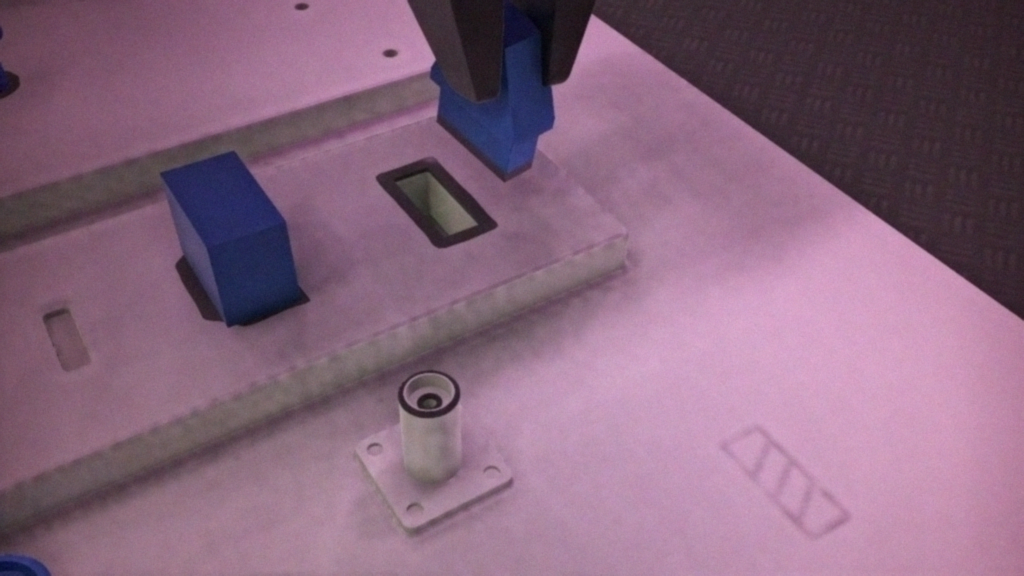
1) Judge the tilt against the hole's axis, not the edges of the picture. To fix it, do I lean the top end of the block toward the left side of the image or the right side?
Left side
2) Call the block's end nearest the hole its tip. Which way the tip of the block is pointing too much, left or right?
It points too much to the left.
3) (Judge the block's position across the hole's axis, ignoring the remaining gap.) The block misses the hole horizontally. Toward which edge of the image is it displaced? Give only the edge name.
right
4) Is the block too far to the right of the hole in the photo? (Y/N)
Y
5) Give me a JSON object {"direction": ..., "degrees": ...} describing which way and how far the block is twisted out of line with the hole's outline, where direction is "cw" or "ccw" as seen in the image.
{"direction": "ccw", "degrees": 11.0}
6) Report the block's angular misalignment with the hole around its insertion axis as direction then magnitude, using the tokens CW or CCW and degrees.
CCW 11.0
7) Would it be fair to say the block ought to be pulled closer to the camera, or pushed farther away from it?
pulled
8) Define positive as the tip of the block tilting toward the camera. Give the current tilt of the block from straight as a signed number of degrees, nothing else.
-8.4
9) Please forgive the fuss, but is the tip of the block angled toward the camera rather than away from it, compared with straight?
No
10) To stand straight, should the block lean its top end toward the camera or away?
away
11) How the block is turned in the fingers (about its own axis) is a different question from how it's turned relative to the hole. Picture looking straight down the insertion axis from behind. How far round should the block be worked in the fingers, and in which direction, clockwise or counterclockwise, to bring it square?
13.8° clockwise
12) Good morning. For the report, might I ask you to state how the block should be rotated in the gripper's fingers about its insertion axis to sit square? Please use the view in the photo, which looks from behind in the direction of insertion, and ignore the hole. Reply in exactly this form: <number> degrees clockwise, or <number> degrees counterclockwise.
13.8 degrees clockwise
